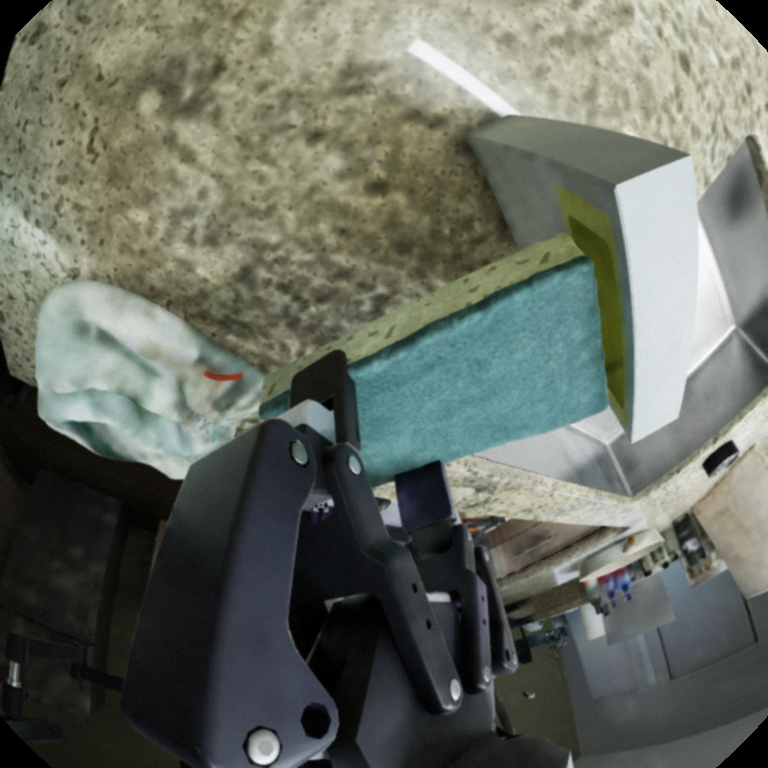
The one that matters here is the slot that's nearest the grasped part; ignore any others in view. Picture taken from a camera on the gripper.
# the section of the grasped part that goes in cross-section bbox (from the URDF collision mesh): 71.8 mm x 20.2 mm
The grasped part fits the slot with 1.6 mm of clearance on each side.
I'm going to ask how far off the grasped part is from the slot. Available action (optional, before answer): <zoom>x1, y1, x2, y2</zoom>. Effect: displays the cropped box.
<zoom>290, 140, 660, 510</zoom>
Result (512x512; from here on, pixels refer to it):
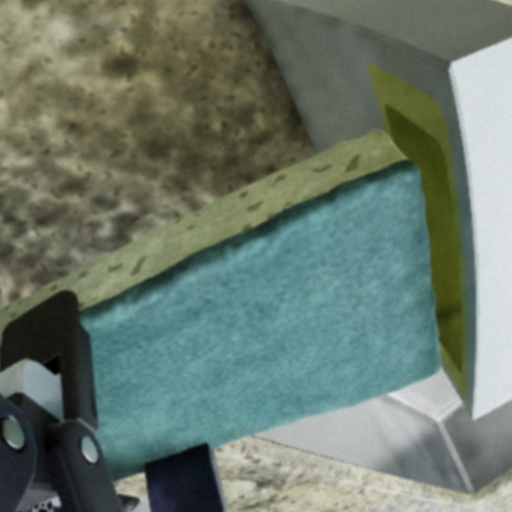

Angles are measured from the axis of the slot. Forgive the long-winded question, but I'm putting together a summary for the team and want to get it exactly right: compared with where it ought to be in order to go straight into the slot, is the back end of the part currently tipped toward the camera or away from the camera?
Away

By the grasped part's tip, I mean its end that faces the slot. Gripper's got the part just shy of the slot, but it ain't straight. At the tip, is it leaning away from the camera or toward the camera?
Toward

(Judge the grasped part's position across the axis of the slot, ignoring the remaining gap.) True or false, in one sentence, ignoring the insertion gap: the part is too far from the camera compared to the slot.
True, it is too far from the camera.

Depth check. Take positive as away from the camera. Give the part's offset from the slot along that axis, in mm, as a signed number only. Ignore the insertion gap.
+3.3

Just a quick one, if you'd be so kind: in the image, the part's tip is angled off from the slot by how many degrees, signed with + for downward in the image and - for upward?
+4°

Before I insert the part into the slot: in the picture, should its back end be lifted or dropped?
Dropped

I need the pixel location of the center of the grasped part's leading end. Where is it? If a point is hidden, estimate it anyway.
[424, 262]

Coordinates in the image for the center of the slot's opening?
[434, 255]

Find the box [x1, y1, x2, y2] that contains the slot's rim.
[385, 104, 462, 370]

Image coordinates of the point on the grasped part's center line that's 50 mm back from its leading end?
[242, 336]

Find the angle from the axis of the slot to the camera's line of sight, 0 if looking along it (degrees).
72°

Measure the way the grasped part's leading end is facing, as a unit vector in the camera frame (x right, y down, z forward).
[0.85, -0.36, -0.39]

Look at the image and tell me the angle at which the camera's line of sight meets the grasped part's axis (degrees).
77°

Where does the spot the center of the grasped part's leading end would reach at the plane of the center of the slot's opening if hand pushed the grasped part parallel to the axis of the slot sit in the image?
[431, 259]

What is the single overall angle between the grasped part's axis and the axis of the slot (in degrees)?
6°
